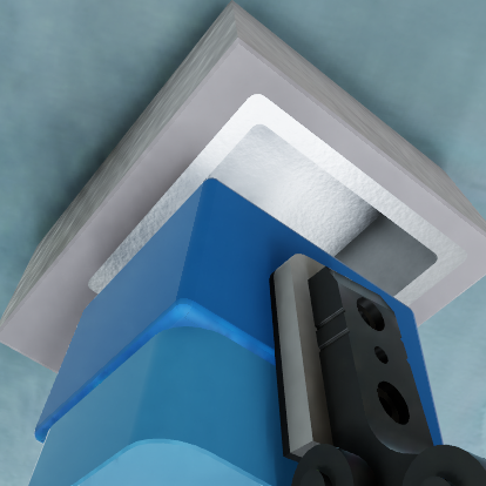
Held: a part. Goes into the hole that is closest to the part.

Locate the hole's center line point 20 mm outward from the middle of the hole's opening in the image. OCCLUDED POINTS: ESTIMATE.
[278, 320]

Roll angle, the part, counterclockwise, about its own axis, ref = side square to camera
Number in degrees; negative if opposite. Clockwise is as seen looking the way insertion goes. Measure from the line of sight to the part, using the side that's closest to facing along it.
-33

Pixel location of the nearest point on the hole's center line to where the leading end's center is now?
[276, 308]

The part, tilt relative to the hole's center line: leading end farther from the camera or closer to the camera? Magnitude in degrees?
Closer, 7°

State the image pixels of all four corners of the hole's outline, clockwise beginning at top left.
[258, 120], [441, 257], [281, 388], [111, 283]

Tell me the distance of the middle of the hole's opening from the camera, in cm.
16.4 cm

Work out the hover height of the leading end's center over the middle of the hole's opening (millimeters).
15.6 mm

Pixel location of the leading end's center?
[237, 308]

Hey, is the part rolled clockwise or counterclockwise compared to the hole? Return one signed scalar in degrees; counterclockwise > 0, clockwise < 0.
2

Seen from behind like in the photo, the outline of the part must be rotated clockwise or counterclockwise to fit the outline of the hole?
clockwise

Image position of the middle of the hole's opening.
[271, 271]

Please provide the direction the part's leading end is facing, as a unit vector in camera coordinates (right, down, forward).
[0.17, -0.54, 0.83]

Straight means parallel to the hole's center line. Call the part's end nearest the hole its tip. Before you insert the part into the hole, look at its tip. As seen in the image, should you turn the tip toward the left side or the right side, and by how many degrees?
The left side, 8 degrees

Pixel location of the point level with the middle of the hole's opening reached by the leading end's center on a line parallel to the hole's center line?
[235, 271]

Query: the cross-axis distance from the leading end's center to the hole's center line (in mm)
10.4 mm
